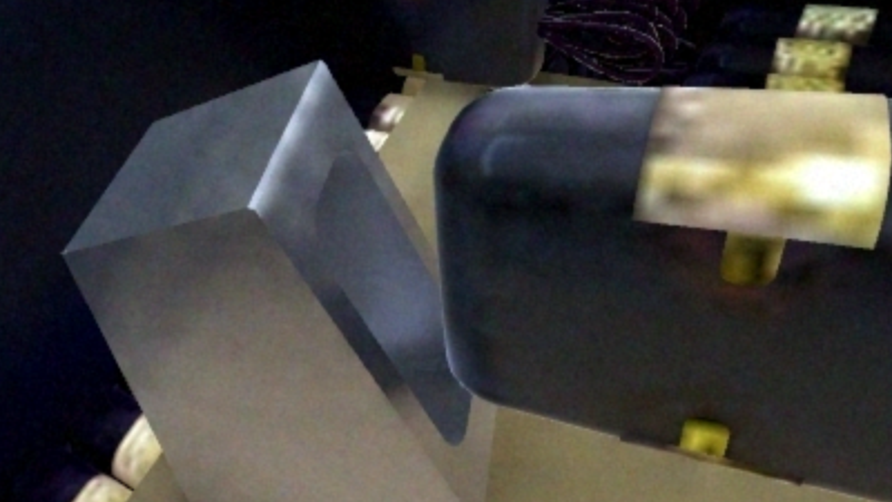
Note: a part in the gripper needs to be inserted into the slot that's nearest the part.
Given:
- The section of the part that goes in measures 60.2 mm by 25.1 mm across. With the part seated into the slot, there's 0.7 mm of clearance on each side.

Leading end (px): (446, 249)
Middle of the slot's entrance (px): (405, 303)
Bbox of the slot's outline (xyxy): [304, 131, 478, 464]
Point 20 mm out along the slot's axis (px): (517, 289)
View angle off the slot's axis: 65°
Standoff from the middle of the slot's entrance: 9.5 mm
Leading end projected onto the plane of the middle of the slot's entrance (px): (396, 258)

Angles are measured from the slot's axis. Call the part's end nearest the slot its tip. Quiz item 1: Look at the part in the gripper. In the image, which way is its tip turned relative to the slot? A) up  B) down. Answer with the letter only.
A

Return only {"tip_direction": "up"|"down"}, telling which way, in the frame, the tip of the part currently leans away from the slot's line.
{"tip_direction": "up"}

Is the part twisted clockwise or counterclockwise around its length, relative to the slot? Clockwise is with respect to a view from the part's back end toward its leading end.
Clockwise

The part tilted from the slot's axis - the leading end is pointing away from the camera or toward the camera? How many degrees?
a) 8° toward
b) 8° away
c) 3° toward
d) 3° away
a
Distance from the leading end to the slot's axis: 8.4 mm
